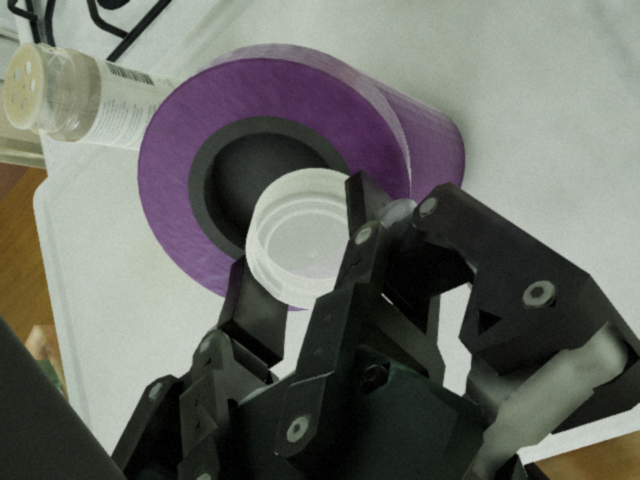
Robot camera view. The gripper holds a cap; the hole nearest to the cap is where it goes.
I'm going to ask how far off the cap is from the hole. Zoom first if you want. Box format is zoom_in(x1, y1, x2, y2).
zoom_in(190, 20, 540, 370)
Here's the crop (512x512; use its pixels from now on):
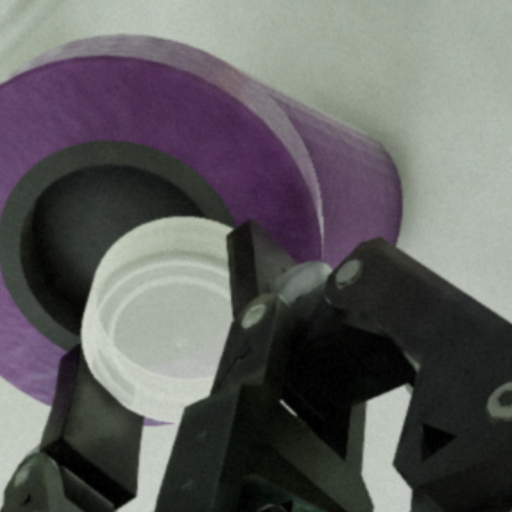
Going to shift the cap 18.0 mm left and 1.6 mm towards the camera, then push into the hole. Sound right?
No. Tilt the cap's tail end 4.4° left, pivoting on its leading end. Then make that move, and slide it straight in.
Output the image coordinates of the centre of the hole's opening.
(118, 261)
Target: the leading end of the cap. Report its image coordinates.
(185, 303)
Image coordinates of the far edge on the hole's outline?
(92, 342)
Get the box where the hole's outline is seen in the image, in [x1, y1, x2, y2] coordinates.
[19, 164, 219, 348]
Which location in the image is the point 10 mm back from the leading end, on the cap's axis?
(183, 325)
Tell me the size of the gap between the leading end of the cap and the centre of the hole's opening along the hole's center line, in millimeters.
5.5
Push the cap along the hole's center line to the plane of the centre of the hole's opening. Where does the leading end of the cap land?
(188, 292)
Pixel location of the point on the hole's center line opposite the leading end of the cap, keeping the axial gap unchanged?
(114, 271)
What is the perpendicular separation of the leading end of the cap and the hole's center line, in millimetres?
18.1
